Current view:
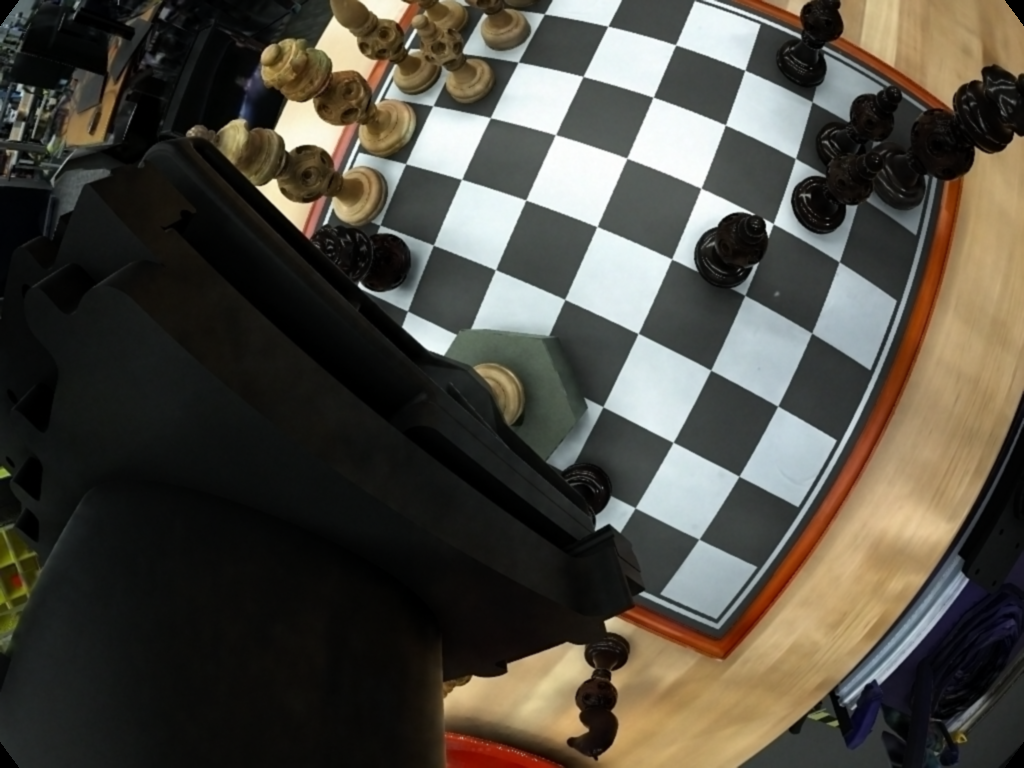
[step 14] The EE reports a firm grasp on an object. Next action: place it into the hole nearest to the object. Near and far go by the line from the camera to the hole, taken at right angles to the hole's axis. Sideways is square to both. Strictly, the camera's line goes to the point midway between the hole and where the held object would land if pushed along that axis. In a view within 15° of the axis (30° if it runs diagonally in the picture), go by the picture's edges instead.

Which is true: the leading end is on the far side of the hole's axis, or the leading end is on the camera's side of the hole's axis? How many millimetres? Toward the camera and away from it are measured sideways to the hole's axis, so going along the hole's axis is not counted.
Camera's side, 4.9 mm
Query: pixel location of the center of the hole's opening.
[493, 408]
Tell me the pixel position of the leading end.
[494, 395]
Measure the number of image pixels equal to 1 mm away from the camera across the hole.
2.1
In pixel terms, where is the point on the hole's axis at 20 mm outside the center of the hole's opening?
[476, 416]
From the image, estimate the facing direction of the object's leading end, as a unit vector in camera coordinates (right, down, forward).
[0.30, -0.12, 0.95]
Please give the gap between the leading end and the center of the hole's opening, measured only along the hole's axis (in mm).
4.7 mm
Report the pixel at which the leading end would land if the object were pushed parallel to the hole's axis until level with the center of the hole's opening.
[497, 393]
